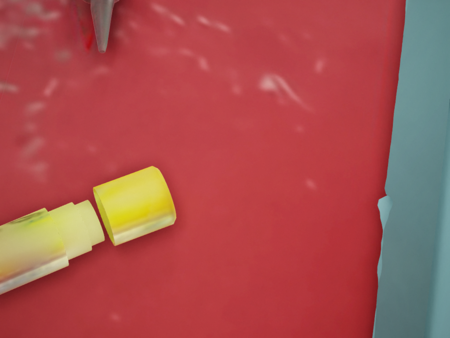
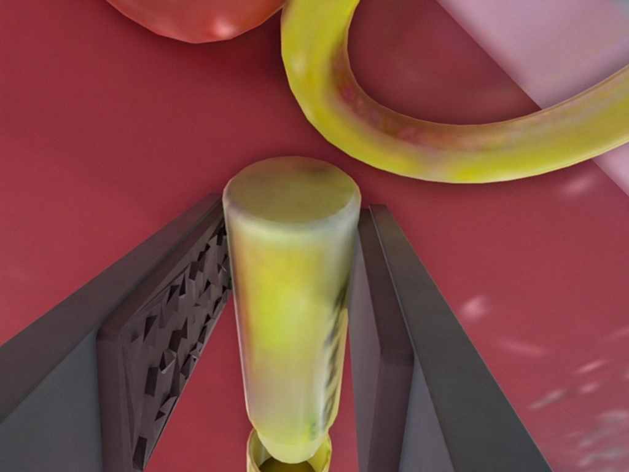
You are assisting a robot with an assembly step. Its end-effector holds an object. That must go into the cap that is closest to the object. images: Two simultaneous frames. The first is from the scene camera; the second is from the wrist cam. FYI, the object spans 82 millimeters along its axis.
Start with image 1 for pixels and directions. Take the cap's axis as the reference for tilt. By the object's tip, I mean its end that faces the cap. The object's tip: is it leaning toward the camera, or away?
away
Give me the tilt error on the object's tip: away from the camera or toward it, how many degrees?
Away from the camera, 2.4°
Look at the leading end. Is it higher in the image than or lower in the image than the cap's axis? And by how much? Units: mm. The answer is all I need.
Lower, 0.2 mm
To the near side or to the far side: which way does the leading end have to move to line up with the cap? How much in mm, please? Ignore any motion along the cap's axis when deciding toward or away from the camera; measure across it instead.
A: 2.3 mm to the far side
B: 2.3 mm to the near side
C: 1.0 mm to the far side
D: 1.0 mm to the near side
B
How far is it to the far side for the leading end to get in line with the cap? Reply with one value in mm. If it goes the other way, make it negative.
-2.3
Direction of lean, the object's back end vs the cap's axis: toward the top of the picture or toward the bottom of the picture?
Down
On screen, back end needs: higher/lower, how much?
Higher, 2.4°
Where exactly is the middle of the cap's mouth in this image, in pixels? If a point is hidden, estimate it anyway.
[104, 216]
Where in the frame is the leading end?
[95, 220]
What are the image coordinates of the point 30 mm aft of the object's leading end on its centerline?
[23, 250]
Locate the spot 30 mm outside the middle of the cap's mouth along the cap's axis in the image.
[30, 243]
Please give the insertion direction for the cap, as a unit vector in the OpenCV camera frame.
[0.92, -0.34, 0.19]
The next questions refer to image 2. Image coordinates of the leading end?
[292, 433]
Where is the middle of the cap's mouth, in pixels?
[289, 446]
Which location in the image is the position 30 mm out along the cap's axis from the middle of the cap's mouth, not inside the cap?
[295, 382]
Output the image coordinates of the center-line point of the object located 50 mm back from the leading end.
[292, 313]
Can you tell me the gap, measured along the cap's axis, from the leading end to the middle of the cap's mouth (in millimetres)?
3.3 mm
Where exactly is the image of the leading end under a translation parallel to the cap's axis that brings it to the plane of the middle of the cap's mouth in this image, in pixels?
[292, 439]
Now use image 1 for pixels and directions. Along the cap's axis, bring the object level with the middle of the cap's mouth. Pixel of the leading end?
[103, 217]
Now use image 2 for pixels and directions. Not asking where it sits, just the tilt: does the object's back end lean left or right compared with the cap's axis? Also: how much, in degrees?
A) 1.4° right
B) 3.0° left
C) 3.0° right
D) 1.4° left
B
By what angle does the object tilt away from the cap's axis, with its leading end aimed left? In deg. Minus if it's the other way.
-3.0
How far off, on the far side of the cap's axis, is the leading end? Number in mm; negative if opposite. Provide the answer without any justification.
2.2
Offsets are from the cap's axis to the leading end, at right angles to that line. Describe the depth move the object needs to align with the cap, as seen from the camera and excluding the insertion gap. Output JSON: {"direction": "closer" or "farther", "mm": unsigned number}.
{"direction": "closer", "mm": 2.2}
